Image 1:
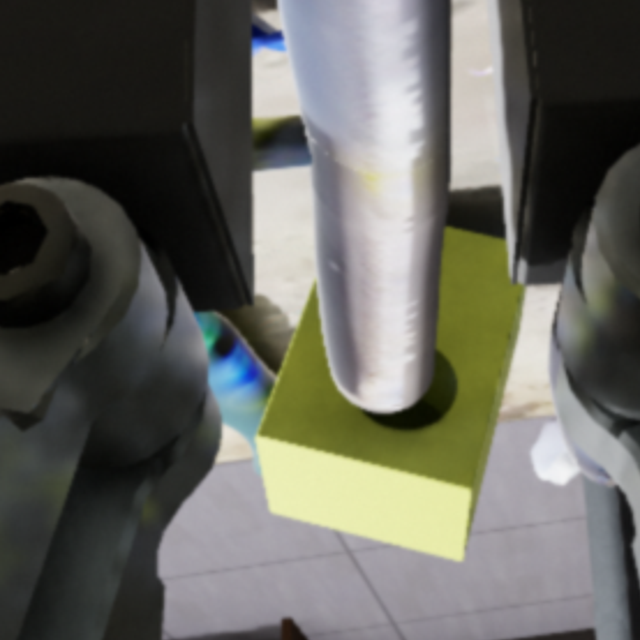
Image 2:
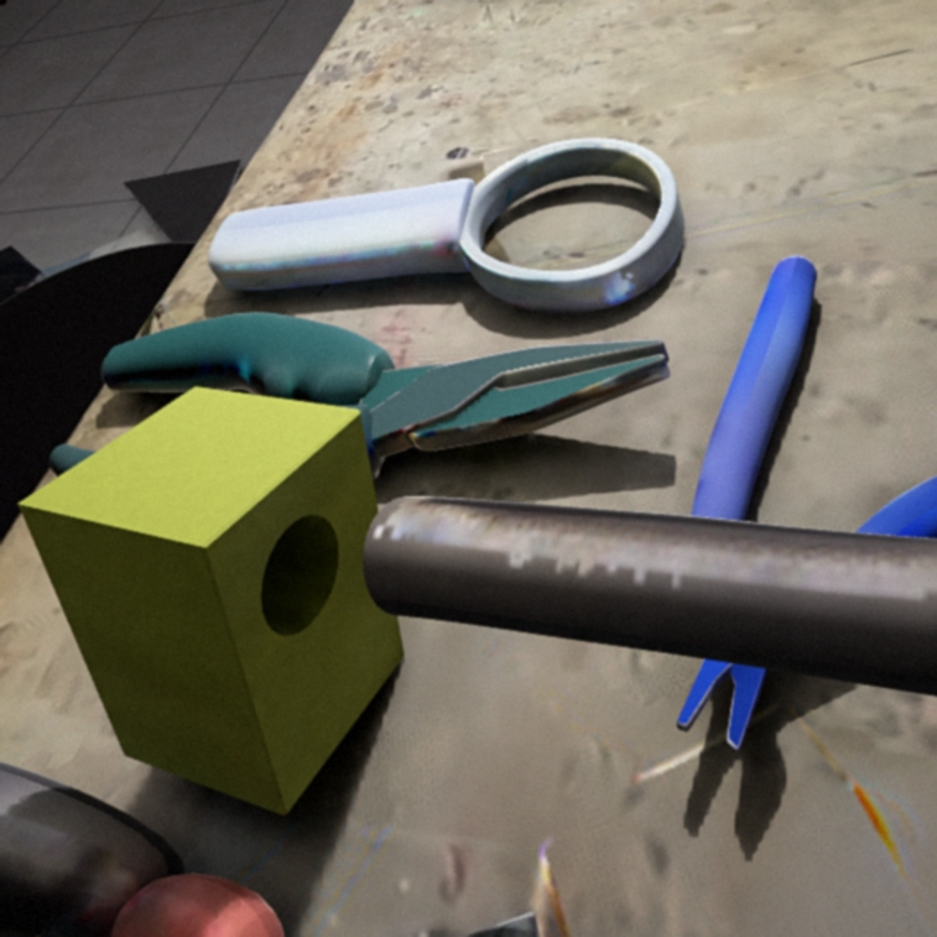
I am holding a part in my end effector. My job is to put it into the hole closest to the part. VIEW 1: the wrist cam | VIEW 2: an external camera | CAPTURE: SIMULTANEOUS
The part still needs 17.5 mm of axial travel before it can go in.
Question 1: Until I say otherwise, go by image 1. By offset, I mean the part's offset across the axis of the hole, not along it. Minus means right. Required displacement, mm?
-3.9 mm
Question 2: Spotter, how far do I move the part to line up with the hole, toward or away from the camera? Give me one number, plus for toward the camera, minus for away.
-5.5 mm
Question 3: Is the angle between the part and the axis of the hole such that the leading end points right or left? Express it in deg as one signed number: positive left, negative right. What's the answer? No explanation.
-1
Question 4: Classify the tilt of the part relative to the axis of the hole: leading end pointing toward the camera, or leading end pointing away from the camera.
away
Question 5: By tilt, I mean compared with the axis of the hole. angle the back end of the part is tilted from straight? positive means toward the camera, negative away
+9°
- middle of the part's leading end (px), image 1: [382, 364]
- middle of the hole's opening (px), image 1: [404, 382]
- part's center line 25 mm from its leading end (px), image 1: [380, 312]
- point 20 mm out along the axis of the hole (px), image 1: [404, 330]
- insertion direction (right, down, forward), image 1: [-0.04, 0.61, 0.79]
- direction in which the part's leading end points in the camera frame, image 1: [-0.04, 0.48, 0.88]
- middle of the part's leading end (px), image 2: [398, 555]
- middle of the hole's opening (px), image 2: [302, 575]
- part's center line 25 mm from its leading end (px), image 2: [549, 570]
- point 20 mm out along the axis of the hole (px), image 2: [411, 601]
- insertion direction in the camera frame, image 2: [-0.90, -0.14, 0.42]
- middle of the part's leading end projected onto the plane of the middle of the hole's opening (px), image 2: [302, 535]
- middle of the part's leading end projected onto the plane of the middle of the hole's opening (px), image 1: [383, 409]
